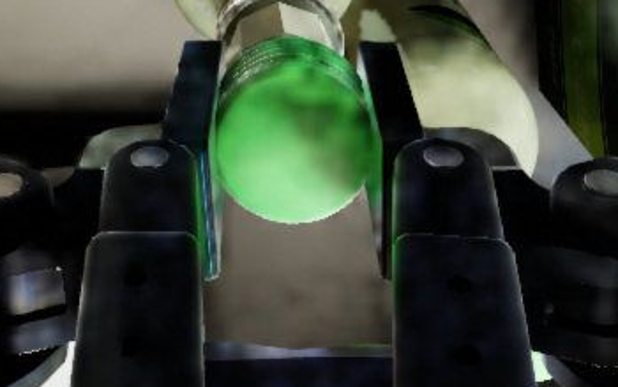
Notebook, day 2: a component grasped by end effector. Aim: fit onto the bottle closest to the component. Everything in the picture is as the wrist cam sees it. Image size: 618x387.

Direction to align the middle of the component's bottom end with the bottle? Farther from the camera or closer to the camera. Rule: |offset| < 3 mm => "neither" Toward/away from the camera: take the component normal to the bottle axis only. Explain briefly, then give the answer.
Leading end at (291, 108), bottle at (286, 86)
Gap along the axis ≈ 7.1 mm
Pushed straight on, it lands at (287, 89)
Its miss has a component of 3.2 px farther from the camera
Scale that way ≈ 5.18 px/mm
Offset = 3.2 / 5.18 = 0.6 mm
Answer: neither
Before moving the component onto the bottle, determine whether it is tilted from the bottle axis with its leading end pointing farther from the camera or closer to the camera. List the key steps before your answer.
If it were straight, the component would be seen about 28° from end-on
It's seen about 20° from end-on
Its tail end leans 28 - 20 = 8° closer to the camera, so its leading end points farther from the camera
Answer: Farther
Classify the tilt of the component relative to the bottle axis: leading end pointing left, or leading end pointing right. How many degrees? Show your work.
Leading end at (291, 108)
10 mm back along its center line: (291, 130)
If it were straight, that would be at (296, 138)
The difference has a component of 3.7 px left
At about 6.3 px/mm, that's 3.7 / 6.3 = 0.6 mm
Its tail end leans asin(0.6 / 10) = 3° that way, so its leading end points right
Answer: 3° right
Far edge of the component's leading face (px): (303, 179)
